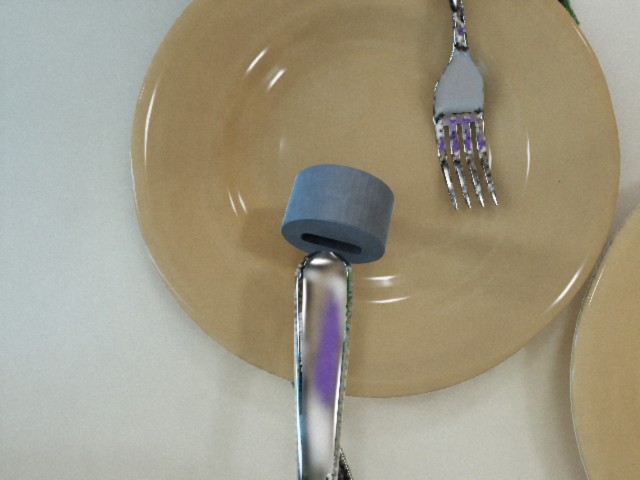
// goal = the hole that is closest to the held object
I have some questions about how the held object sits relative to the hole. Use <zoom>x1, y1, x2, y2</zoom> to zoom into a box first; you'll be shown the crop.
<zoom>70, 90, 430, 450</zoom>
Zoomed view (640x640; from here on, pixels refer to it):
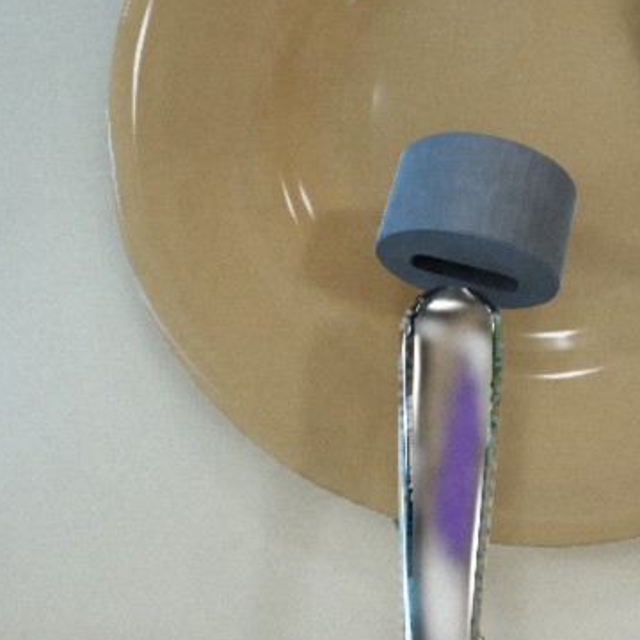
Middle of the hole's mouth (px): (465, 273)
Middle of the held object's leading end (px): (454, 289)
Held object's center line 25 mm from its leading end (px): (449, 426)
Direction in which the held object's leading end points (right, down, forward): [0.04, -0.95, 0.31]
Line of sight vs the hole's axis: 69°
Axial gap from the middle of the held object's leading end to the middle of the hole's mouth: 6.0 mm
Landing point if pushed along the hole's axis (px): (461, 260)
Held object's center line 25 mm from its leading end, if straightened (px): (422, 421)

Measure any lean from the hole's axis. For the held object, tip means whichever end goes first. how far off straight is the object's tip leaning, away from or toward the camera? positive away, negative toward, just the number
-3°

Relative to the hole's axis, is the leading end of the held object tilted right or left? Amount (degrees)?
11° left

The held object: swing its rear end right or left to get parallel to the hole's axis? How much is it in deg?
11° left

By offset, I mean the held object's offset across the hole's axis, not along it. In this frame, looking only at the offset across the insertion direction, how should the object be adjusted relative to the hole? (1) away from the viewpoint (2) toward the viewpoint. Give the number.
1

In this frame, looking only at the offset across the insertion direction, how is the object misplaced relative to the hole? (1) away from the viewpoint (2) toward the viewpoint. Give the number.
2
